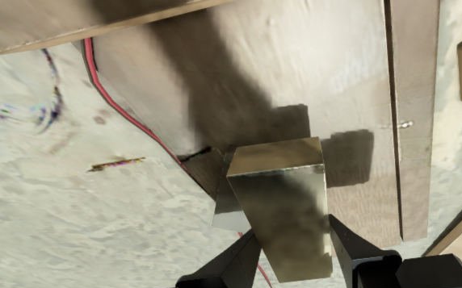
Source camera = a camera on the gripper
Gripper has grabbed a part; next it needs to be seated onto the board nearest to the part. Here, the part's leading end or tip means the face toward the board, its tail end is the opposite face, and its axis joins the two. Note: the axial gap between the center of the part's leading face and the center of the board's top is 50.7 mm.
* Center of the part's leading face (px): (294, 211)
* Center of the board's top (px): (302, 185)
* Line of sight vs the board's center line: 39°
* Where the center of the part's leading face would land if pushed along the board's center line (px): (294, 179)
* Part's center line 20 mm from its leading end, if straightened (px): (295, 227)
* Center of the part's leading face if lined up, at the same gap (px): (305, 217)

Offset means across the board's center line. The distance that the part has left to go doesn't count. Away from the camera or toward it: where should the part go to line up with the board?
Away from it

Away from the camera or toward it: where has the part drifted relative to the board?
Toward it

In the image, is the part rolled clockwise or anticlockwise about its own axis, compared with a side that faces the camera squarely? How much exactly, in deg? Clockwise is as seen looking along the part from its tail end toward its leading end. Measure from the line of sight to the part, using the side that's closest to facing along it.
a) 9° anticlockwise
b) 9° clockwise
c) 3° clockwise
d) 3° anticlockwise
a

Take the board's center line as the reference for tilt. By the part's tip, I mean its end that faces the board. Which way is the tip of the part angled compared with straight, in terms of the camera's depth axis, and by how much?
Toward the camera, 2°

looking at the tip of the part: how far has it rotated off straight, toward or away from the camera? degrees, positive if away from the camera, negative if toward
-2°
